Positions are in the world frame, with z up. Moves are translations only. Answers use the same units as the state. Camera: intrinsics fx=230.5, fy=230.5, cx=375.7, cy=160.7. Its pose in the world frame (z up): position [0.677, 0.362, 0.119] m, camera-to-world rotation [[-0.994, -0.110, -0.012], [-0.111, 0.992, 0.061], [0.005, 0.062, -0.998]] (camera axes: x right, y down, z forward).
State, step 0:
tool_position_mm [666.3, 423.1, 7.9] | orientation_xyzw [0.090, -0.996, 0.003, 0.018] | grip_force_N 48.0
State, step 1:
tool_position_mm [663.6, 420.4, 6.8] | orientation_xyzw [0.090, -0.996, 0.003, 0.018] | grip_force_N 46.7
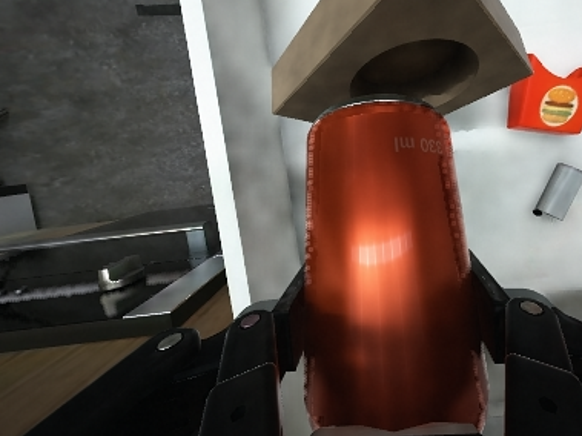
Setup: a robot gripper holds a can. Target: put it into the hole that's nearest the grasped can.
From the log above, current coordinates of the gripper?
[663.6, 420.4, 6.8]
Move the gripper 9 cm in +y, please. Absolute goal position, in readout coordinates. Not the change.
[663.6, 510.4, 6.8]
